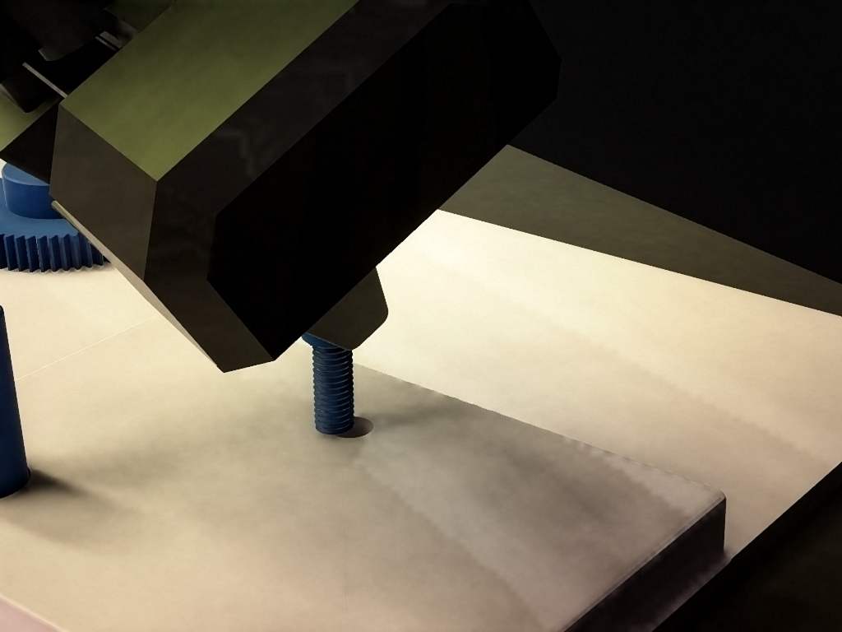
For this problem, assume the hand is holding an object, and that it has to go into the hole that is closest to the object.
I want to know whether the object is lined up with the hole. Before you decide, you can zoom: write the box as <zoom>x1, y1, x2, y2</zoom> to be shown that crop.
<zoom>240, 320, 400, 480</zoom>
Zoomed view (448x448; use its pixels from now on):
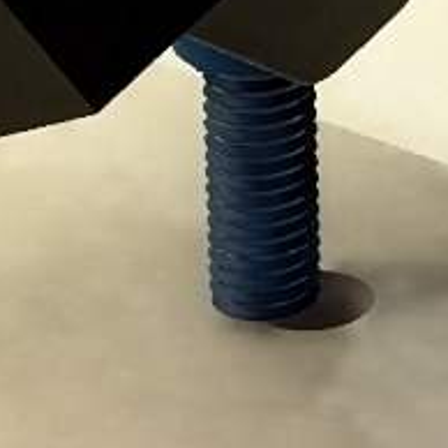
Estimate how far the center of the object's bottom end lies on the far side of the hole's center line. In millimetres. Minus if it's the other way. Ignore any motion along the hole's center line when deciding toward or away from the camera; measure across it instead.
-0.4
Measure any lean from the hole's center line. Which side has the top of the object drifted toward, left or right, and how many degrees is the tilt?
Right, 2°
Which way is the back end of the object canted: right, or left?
It's canted right.
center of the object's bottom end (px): [265, 295]
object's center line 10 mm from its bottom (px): [261, 172]
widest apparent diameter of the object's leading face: 112 px
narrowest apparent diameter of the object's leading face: 52 px
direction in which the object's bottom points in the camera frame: [0.00, 0.91, 0.40]
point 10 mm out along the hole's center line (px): [305, 176]
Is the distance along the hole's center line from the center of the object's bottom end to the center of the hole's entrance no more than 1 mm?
yes
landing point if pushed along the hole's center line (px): [265, 304]
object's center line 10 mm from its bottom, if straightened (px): [258, 173]
